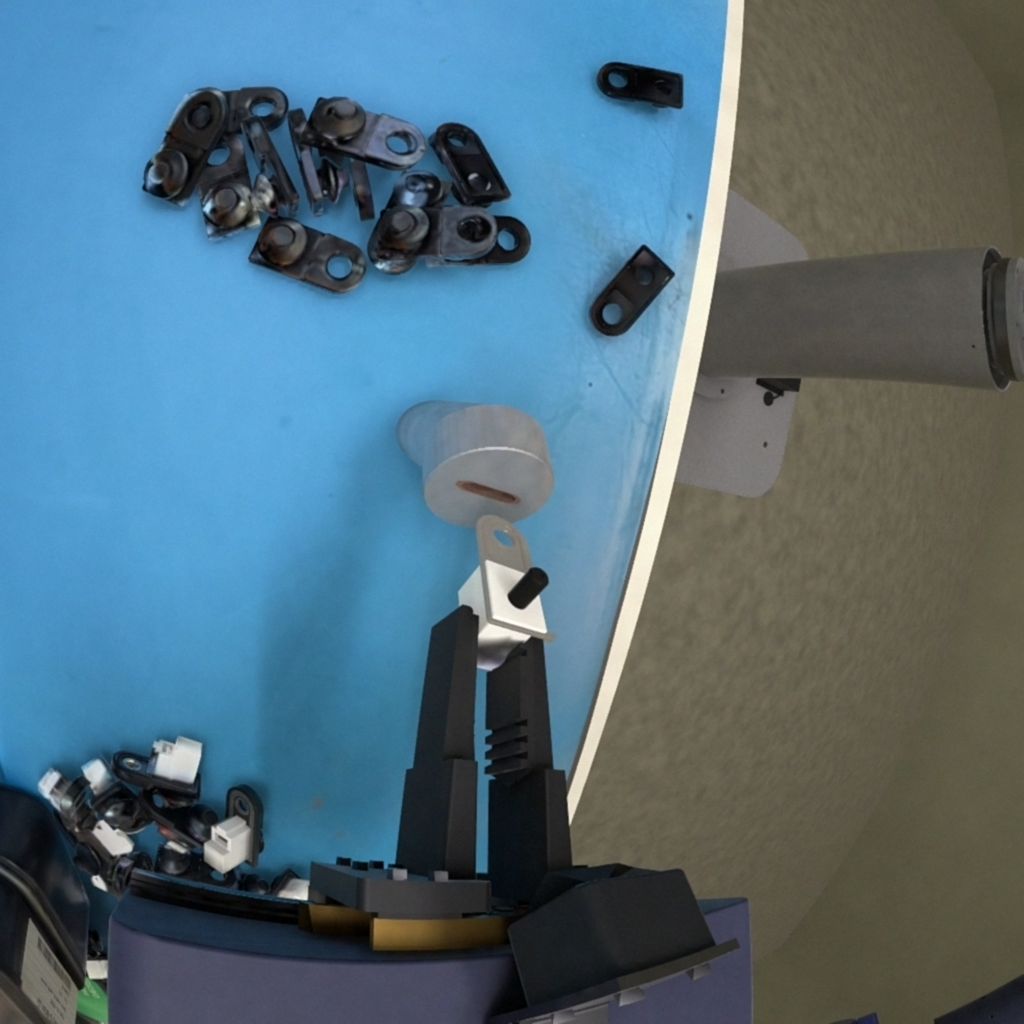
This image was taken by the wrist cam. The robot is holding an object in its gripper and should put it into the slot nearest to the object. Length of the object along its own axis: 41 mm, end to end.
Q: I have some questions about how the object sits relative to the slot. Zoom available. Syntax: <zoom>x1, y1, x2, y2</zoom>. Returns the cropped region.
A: <zoom>370, 420, 620, 670</zoom>
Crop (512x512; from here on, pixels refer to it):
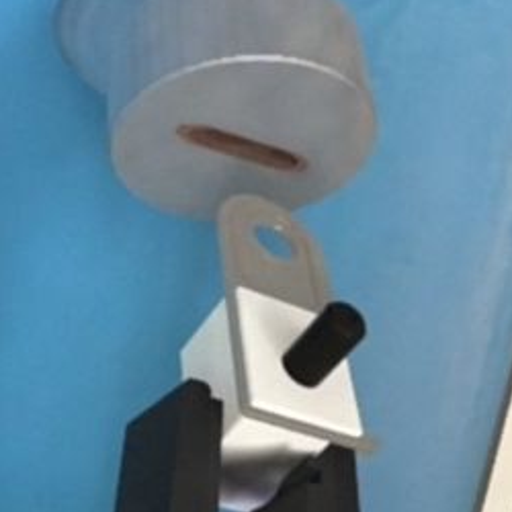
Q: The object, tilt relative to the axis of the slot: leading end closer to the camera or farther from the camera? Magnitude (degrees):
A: Farther, 16°
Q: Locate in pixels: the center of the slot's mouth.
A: (244, 148)
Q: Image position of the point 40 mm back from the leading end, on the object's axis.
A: (303, 426)
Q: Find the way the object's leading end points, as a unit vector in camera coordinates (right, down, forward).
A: [-0.13, -0.64, 0.76]
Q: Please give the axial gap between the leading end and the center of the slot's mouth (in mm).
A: 9.7 mm
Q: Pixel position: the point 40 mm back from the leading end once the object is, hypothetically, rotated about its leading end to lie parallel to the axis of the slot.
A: (300, 469)
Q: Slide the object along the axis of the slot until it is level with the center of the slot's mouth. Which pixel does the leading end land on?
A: (258, 146)
